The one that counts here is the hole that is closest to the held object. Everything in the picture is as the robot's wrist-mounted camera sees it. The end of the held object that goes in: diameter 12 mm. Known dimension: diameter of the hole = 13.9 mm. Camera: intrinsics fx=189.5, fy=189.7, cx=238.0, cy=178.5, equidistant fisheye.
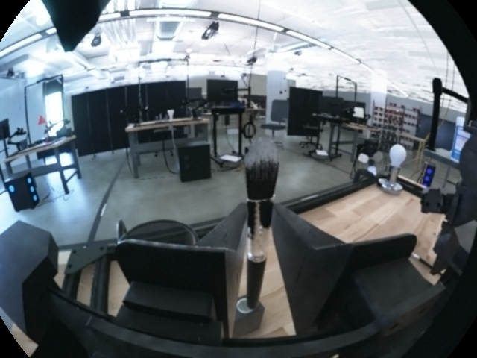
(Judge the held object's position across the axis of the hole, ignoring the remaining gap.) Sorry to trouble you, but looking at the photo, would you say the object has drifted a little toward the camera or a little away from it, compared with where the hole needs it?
toward
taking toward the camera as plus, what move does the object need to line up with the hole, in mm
-1.9 mm
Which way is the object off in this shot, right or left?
It's off to the right.
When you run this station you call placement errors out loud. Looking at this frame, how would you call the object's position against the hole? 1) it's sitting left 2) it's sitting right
2
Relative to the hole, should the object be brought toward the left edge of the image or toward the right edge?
It should be brought toward the left edge.
